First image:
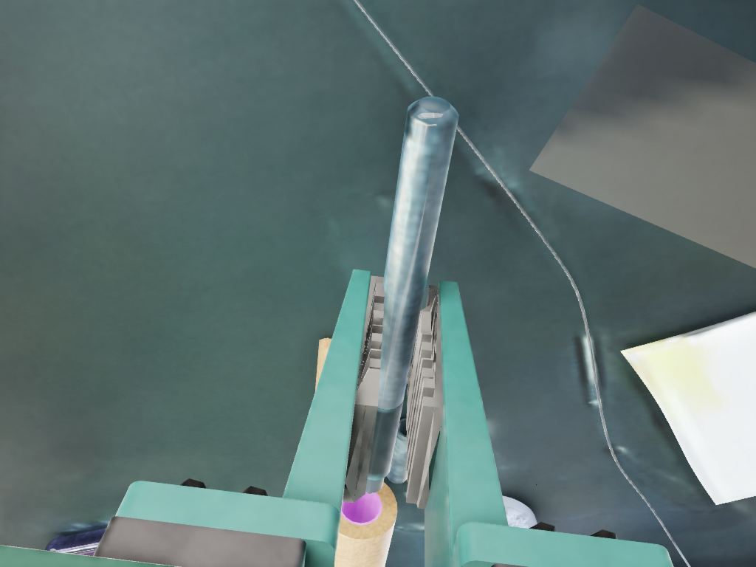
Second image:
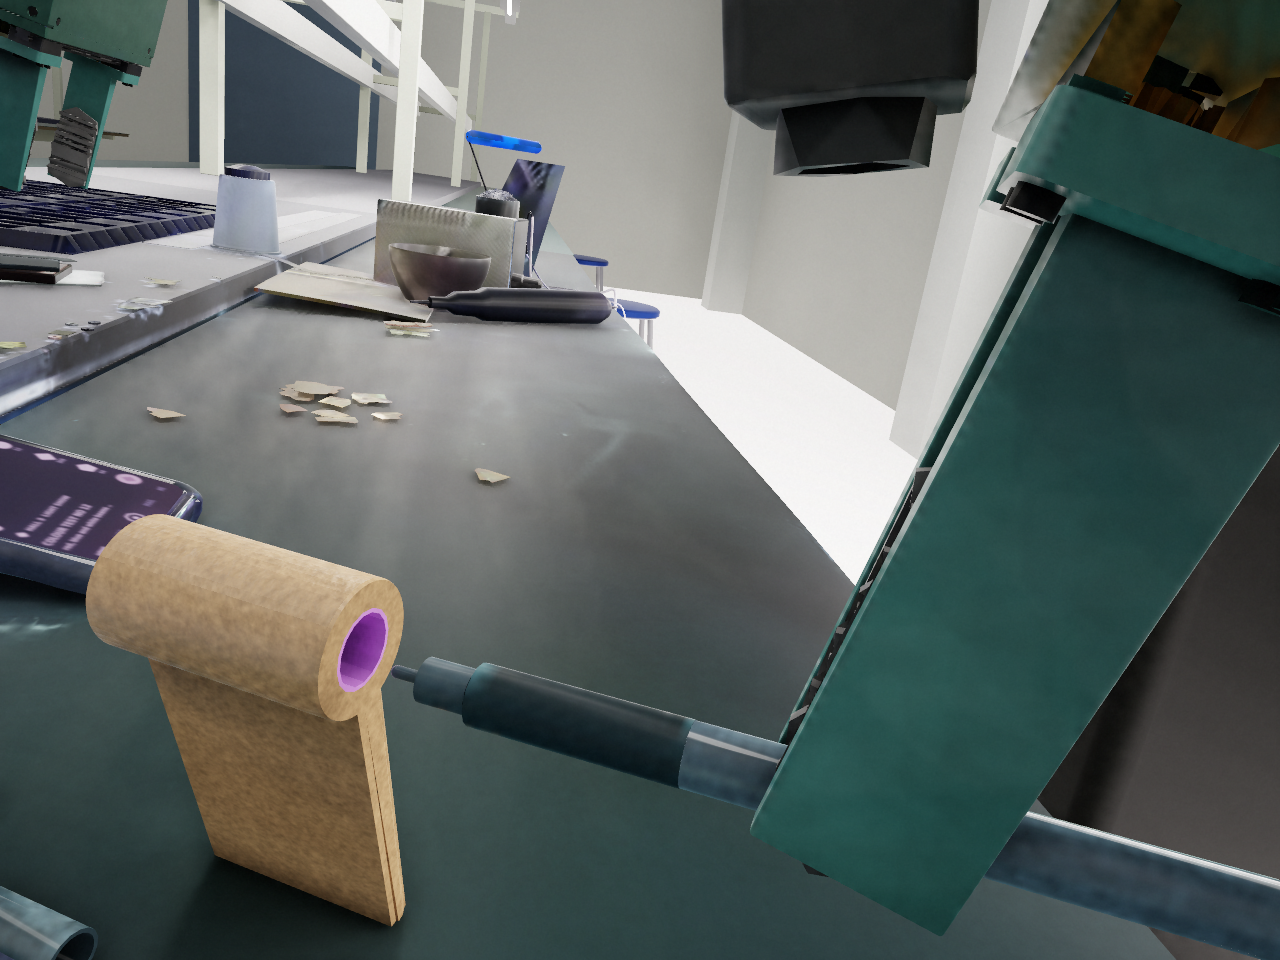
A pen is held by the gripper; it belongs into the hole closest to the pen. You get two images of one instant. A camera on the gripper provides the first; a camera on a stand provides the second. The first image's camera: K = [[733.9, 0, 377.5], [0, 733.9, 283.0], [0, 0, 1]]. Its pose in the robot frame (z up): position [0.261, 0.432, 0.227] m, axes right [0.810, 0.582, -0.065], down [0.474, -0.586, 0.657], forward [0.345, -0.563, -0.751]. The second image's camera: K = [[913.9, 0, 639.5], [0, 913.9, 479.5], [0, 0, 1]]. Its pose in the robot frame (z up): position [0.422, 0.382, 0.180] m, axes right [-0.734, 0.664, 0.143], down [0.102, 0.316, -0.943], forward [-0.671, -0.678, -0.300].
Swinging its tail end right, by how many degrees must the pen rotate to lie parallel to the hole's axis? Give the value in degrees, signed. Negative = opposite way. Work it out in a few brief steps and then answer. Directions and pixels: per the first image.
Leading end at x=369, y=492
50 mm back along its center line: x=388, y=382
If it were straight, that would be at x=390, y=378
The difference has a component of 1.6 px left
At about 4.12 px/mm, that's 1.6 / 4.12 = 0.4 mm
Its tail end leans asin(0.4 / 50) = 0° that way
Answer: 0
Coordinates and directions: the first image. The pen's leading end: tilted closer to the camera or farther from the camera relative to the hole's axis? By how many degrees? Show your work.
If it were straight, the pen would be seen about 33° from end-on
It's seen about 31° from end-on
Its tail end leans 33 - 31 = 2° closer to the camera, so its leading end points farther from the camera
Answer: 2° farther
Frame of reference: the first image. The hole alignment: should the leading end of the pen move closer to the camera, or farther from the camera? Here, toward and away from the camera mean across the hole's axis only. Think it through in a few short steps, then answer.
The first image: leading end at x=369, y=492, hole at x=360, y=505
The second image: leading end at x=392, y=670, hole at x=363, y=649
Let g be the gap along the axis, d the offset away from the first image's camera, and s the offset to the right in the first image
s ≈ 2.0 mm
In the first image it looks 3.8 mm out along the axis: 0.53 g + 0.85 d - 0.01 s = 3.8
In the second image it looks 4.8 mm out along the axis: 0.88 g + 0.23 d - 0.41 s = 4.8
Solving: g = 6.2 mm, d = 0.6 mm
Answer: closer
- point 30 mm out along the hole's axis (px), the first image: x=370, y=443
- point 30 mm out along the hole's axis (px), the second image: x=545, y=707
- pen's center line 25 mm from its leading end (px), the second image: x=548, y=714
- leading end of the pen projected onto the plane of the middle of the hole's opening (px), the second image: x=355, y=658
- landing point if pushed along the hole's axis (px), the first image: x=367, y=504
